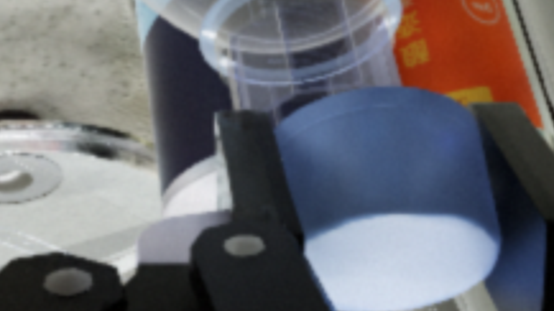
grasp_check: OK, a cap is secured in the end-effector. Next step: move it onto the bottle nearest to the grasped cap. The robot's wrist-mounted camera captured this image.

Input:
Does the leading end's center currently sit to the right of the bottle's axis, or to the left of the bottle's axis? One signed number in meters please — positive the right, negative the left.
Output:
0.006
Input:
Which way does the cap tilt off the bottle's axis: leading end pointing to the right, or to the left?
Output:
Right
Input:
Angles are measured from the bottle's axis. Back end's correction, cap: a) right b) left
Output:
a
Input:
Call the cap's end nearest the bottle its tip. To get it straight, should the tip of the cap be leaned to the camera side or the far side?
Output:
Lean it 5° to the camera side.
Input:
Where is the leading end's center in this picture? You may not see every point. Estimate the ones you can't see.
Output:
[370, 148]
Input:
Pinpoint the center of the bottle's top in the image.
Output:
[322, 127]
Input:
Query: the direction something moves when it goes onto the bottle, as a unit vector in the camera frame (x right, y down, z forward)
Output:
[-0.12, -0.83, 0.54]
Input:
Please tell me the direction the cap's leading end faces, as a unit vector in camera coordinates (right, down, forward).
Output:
[-0.03, -0.79, 0.61]
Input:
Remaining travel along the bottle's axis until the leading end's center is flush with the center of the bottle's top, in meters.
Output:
0.005 m
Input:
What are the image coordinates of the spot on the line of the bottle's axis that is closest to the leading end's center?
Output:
[328, 156]
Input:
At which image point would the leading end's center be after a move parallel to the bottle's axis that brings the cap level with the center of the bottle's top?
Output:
[363, 119]
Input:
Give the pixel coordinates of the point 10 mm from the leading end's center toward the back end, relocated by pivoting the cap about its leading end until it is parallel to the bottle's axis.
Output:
[385, 212]
